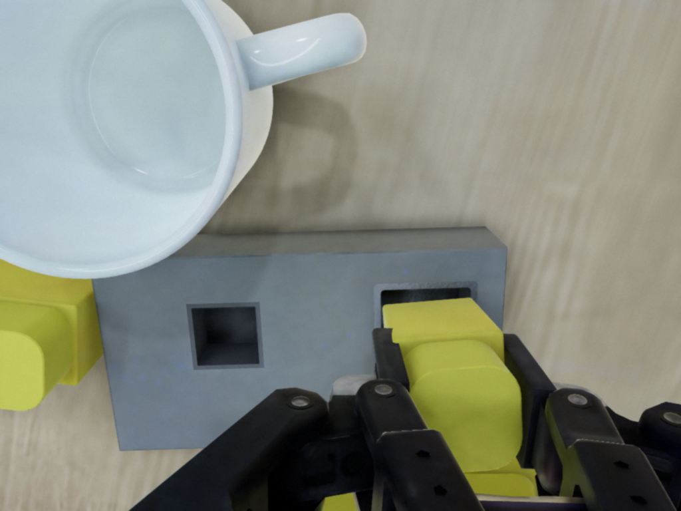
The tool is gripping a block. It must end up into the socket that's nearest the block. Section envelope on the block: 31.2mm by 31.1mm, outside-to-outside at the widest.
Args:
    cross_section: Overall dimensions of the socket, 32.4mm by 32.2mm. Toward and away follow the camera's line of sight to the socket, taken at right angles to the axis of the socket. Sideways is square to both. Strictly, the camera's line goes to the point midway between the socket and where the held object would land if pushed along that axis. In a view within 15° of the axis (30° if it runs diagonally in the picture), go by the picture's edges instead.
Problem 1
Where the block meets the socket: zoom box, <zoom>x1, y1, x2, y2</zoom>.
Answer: <zoom>250, 170, 580, 500</zoom>
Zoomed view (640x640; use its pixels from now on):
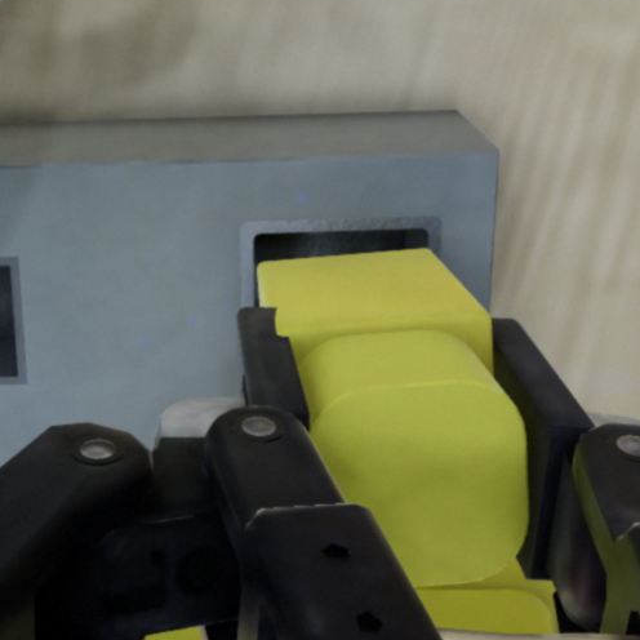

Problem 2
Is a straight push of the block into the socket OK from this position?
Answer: Not yet. Swing the block's back end 7° to the far side, pivoting on its leading end. Twist it 3° clockwise, as seen from its back end. Shift the block 0.6 mm to the near side. Then slide it straight in.

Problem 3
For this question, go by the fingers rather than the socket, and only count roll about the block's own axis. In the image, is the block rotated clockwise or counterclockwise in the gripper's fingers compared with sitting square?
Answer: counterclockwise

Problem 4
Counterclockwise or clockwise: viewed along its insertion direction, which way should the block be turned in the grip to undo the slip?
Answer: It should be turned clockwise in the grip.

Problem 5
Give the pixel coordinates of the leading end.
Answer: [349, 338]

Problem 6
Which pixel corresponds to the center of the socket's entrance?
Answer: [339, 311]

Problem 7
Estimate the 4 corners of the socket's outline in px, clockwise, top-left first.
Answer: [253, 233], [428, 228], [421, 386], [254, 391]

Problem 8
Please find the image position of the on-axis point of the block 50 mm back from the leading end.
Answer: [406, 458]

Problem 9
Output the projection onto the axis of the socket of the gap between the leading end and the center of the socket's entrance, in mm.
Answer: 10.2 mm

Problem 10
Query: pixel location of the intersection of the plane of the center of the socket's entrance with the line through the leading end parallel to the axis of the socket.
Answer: [340, 314]

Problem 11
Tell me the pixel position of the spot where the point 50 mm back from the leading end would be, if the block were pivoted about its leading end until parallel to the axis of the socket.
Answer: [410, 501]
